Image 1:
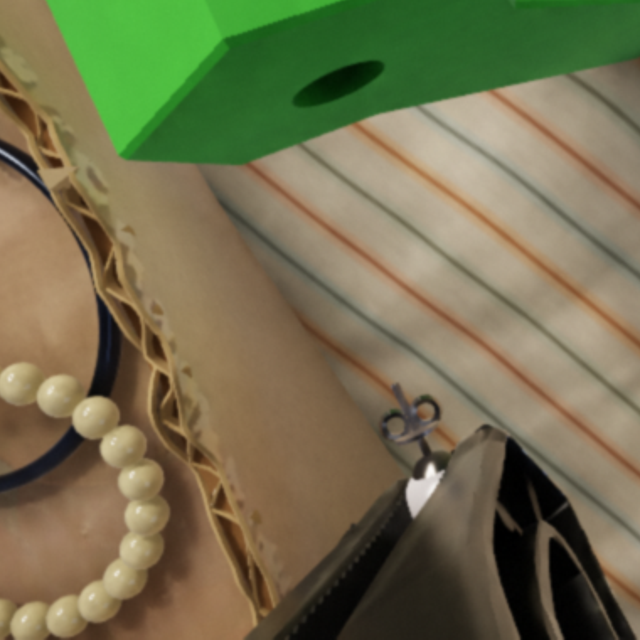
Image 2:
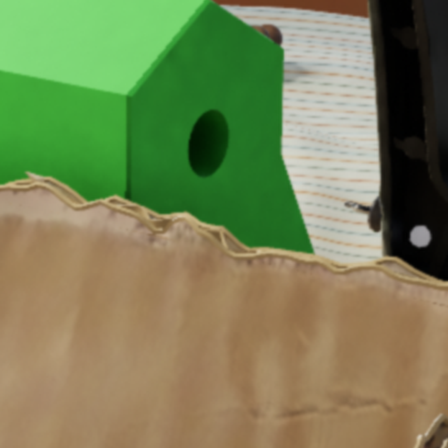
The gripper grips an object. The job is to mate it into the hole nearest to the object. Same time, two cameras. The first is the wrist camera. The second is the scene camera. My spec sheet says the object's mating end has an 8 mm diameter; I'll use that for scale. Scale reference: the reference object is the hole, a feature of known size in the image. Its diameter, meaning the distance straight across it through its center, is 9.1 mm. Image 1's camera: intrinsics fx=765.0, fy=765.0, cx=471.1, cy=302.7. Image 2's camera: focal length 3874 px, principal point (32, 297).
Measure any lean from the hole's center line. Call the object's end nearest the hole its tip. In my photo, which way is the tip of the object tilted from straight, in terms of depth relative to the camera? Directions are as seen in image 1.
Toward the camera
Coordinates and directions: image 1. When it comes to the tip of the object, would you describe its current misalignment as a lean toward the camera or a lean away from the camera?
Toward
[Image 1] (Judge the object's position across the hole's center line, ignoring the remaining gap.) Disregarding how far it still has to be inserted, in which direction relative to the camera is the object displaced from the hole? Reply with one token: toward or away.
away
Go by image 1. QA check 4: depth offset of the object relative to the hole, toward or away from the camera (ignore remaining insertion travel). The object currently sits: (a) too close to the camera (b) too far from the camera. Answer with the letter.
b
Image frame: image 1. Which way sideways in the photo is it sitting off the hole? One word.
left
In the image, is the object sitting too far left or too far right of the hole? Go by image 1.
Left
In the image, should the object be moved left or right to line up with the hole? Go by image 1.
Right
